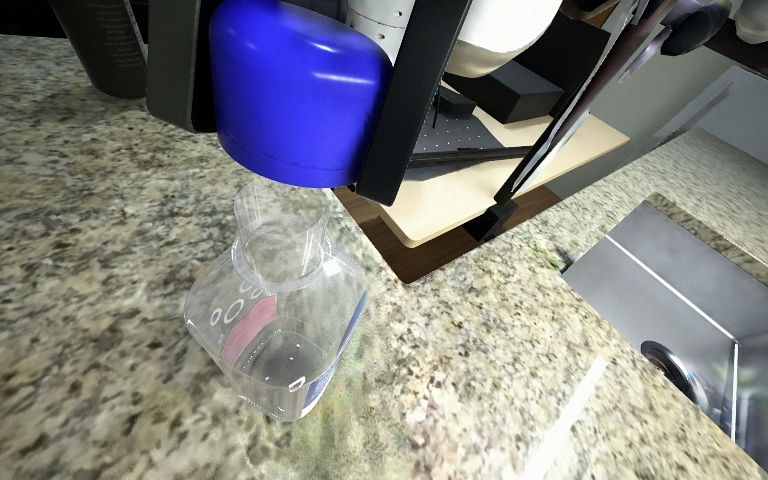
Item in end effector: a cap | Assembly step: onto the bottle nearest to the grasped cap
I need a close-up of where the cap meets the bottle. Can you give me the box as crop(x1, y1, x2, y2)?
crop(130, 0, 470, 340)
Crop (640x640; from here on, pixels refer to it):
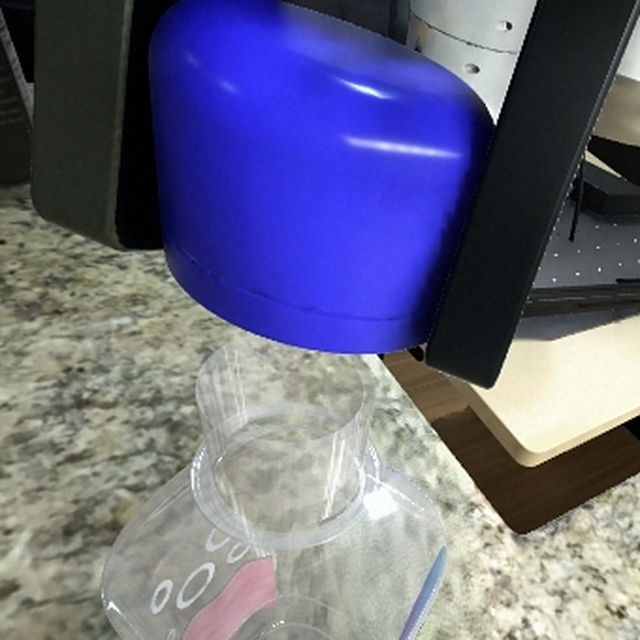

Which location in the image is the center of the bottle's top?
(290, 386)

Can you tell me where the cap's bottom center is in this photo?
(325, 270)

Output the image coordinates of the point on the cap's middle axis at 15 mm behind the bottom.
(341, 120)

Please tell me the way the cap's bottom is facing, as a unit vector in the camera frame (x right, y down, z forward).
[-0.31, 0.67, 0.68]

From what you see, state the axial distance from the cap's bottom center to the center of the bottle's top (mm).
23.7

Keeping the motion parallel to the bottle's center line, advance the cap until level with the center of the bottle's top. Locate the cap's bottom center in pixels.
(318, 412)

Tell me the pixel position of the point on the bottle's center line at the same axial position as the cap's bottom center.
(288, 240)

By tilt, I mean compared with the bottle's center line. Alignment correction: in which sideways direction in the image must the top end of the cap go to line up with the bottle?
Left

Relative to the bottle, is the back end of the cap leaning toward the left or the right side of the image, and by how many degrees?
Toward the right side, 3 degrees

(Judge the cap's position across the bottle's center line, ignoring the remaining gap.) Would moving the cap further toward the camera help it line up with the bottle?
No

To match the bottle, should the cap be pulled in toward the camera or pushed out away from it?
Pushed out

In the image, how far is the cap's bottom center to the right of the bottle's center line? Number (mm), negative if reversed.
4.0

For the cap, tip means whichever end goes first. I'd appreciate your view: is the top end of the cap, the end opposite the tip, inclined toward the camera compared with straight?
No

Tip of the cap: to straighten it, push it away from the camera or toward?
Away
